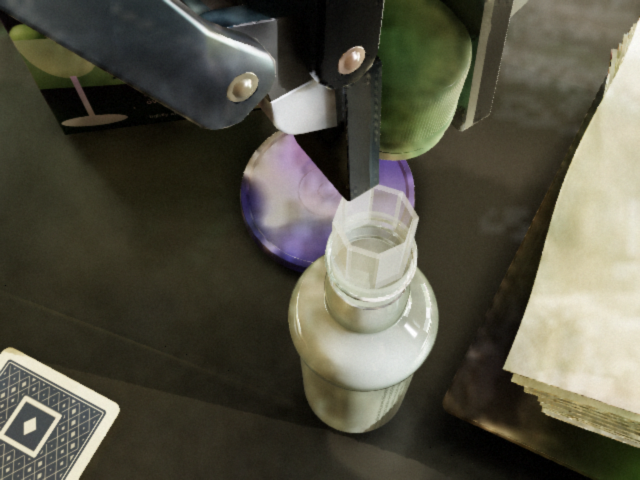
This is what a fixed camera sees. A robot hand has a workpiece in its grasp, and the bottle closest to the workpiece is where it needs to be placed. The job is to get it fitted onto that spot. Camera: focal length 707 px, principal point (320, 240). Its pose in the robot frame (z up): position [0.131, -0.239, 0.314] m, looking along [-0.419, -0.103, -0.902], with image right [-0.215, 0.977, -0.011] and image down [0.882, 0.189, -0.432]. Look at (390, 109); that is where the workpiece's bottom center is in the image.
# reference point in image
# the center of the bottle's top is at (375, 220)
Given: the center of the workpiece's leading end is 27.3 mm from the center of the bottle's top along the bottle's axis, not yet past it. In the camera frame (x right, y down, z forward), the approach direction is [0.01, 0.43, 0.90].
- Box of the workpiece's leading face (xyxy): [331, 60, 449, 161]
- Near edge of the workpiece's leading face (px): (383, 160)
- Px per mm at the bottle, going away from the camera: 3.7
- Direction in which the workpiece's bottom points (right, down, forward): [-0.02, 0.37, 0.93]
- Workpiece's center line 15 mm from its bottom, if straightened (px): (396, 62)
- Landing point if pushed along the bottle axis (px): (381, 175)
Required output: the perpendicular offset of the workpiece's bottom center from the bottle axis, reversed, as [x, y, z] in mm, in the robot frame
[12.6, 0.7, 0.0]
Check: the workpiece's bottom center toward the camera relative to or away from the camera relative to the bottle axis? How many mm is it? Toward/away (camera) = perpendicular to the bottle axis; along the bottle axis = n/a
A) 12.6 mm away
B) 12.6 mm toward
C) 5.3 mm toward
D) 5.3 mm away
A
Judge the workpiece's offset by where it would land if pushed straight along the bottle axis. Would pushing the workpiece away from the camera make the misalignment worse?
Yes
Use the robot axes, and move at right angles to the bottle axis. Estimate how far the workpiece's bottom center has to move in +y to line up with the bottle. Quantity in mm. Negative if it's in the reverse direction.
0.7
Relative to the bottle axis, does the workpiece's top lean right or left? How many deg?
Right, 2.6 degrees
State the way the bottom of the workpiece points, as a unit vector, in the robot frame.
[-0.06, -0.05, -1.00]
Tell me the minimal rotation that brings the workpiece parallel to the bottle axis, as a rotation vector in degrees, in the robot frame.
[3, -3, 0]
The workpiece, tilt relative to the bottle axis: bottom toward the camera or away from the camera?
Away
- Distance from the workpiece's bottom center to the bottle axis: 12.6 mm
